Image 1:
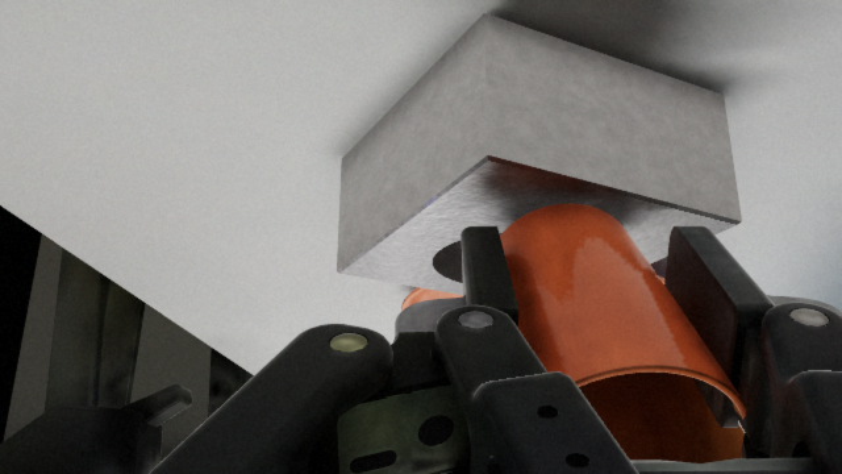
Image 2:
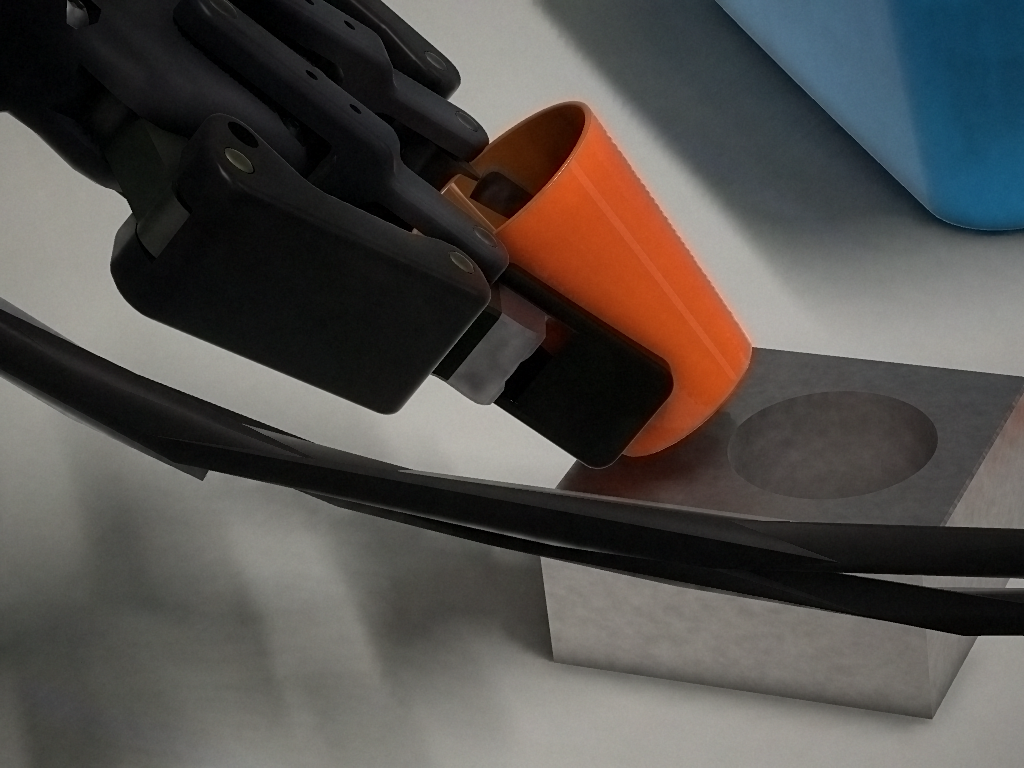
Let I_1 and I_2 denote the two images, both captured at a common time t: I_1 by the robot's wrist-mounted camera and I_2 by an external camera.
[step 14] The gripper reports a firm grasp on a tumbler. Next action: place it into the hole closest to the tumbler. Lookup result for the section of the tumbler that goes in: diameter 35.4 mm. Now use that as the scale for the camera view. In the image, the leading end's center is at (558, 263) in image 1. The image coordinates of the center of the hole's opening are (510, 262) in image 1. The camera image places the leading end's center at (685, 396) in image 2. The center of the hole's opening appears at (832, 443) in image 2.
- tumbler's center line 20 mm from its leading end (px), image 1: (580, 326)
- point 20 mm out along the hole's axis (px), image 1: (512, 344)
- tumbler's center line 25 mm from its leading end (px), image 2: (597, 297)
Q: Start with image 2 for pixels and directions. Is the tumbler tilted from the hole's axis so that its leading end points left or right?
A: right
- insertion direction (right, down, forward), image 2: [0.11, 0.87, 0.49]
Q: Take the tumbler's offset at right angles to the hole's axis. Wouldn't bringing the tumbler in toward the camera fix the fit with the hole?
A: Yes
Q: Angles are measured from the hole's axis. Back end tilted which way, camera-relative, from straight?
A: Away from the camera.
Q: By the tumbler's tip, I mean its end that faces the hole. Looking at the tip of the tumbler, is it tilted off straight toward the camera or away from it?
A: Toward
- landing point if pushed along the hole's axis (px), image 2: (690, 441)
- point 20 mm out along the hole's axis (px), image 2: (824, 344)
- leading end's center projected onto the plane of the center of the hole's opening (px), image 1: (556, 222)
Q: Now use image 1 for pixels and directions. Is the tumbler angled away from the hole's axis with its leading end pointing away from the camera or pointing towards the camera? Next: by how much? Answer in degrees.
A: 31.9° away
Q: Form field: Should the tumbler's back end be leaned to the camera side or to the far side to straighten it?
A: The back end should be leaned 31.9° to the far side.
